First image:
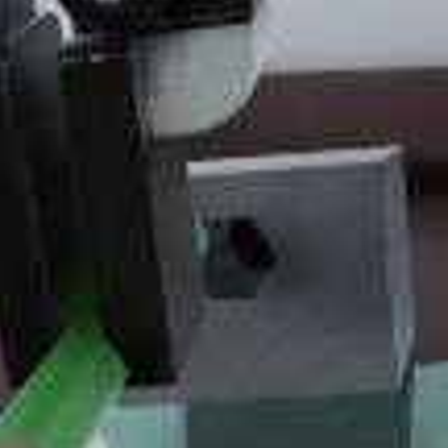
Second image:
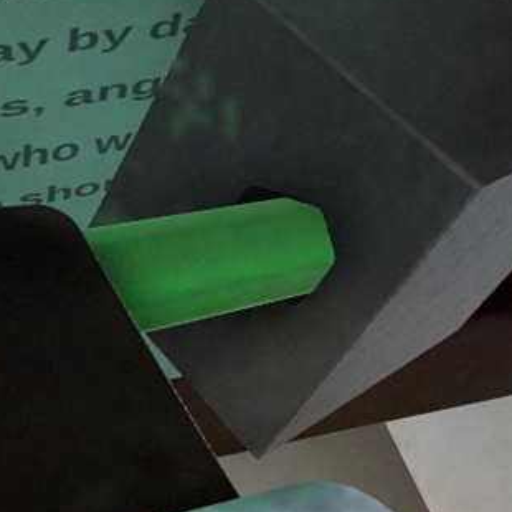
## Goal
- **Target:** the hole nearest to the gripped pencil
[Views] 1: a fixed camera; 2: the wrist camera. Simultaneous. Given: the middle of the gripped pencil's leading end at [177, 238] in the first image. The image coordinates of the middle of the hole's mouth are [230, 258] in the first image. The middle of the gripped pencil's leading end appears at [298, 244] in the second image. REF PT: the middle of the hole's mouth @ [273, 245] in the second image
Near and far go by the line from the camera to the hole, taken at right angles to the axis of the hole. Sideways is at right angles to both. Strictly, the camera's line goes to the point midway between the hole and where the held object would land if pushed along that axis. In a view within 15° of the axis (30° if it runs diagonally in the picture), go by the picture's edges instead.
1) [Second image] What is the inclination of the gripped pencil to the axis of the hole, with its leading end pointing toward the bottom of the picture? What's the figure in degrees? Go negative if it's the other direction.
9
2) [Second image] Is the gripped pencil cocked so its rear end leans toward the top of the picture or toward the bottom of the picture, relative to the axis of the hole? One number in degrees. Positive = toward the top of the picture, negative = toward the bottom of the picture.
9
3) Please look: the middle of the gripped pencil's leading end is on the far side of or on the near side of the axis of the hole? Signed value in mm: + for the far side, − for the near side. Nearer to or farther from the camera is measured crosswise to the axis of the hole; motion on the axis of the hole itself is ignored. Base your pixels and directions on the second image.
-7.2
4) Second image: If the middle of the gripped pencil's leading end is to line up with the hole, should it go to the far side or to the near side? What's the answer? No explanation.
far side
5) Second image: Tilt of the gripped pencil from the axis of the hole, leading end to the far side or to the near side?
near side
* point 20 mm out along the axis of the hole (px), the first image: [202, 277]
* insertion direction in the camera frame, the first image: [0.16, -0.23, 0.96]
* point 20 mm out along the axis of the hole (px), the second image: [137, 303]
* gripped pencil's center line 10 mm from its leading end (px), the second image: [218, 260]
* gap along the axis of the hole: 5.5 mm
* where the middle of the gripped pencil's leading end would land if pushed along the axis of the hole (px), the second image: [332, 229]
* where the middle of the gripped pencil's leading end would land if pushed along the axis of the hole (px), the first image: [185, 233]
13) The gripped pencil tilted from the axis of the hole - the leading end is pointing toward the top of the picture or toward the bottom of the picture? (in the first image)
up
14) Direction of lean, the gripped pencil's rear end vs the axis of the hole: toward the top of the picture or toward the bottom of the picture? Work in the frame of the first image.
down
